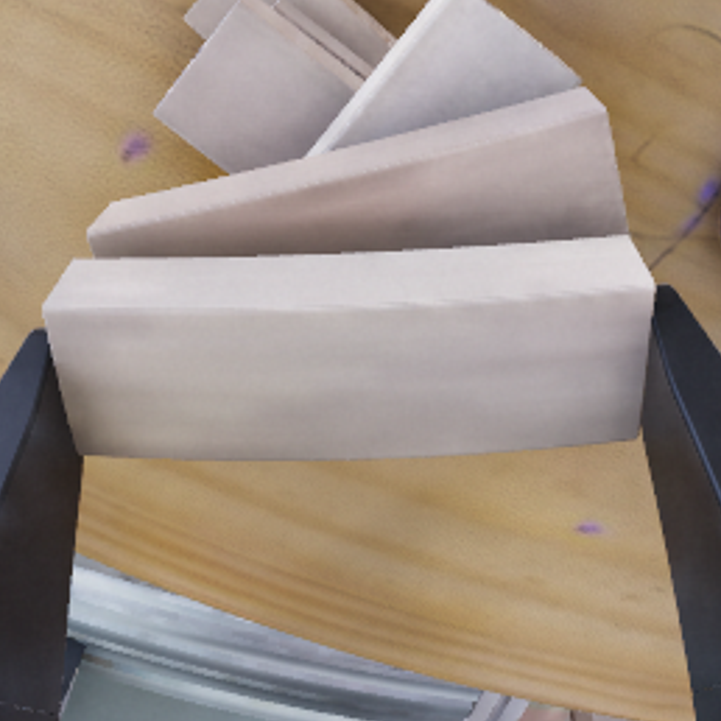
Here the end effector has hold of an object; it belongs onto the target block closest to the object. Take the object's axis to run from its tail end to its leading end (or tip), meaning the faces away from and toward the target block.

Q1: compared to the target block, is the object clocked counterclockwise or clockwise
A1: clockwise
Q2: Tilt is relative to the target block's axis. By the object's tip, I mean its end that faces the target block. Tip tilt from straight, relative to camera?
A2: 5° toward the camera.
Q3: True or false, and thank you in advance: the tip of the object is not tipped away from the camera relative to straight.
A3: True
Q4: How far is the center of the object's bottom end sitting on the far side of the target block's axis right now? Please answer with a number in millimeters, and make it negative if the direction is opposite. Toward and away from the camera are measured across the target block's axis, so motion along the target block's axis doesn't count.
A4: 8.9
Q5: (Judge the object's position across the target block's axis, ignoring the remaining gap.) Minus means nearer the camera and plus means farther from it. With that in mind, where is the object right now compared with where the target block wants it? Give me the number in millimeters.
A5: +8.9 mm
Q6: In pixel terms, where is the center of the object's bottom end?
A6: (352, 329)
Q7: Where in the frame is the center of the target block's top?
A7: (359, 256)
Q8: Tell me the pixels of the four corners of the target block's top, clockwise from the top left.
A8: (81, 230), (607, 104), (637, 269), (135, 380)
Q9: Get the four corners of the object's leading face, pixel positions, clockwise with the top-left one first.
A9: (74, 255), (627, 232), (615, 382), (103, 399)
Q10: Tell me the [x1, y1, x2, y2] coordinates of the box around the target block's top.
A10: [81, 104, 637, 380]
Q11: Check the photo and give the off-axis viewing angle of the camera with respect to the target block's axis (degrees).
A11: 22
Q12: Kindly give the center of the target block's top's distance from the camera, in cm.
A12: 12.9 cm
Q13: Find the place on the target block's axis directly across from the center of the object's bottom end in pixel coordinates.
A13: (358, 271)
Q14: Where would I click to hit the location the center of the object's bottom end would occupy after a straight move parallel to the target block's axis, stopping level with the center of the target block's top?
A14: (353, 313)
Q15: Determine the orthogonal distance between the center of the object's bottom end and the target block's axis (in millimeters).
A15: 8.9
